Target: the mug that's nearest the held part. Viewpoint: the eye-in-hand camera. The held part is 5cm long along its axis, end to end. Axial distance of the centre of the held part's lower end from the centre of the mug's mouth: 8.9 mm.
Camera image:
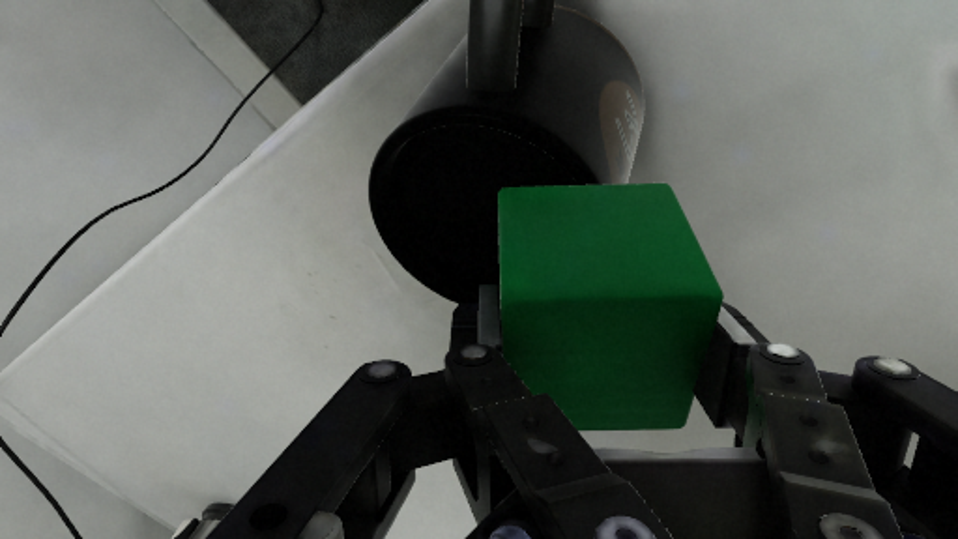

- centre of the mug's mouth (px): (482, 228)
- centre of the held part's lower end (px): (578, 251)
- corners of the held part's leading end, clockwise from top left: (497, 185), (671, 180), (647, 308), (500, 311)
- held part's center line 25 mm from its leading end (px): (589, 305)
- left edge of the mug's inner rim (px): (377, 188)
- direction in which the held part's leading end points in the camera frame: [0.01, -0.62, 0.78]
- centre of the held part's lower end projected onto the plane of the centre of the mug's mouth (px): (583, 234)
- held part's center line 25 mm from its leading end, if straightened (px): (562, 307)
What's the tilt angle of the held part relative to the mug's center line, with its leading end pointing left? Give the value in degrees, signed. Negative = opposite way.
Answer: +15
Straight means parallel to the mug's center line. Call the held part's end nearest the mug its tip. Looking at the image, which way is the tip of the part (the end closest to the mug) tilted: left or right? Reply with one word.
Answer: left
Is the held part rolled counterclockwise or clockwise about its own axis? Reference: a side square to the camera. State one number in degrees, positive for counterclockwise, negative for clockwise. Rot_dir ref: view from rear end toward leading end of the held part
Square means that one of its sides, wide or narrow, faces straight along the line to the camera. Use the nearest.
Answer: -13
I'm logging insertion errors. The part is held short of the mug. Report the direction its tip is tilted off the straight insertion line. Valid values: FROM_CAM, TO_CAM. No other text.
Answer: FROM_CAM
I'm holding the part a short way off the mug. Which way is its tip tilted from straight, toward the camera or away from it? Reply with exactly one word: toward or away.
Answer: away
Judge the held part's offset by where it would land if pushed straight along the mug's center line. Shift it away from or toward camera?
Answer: Away
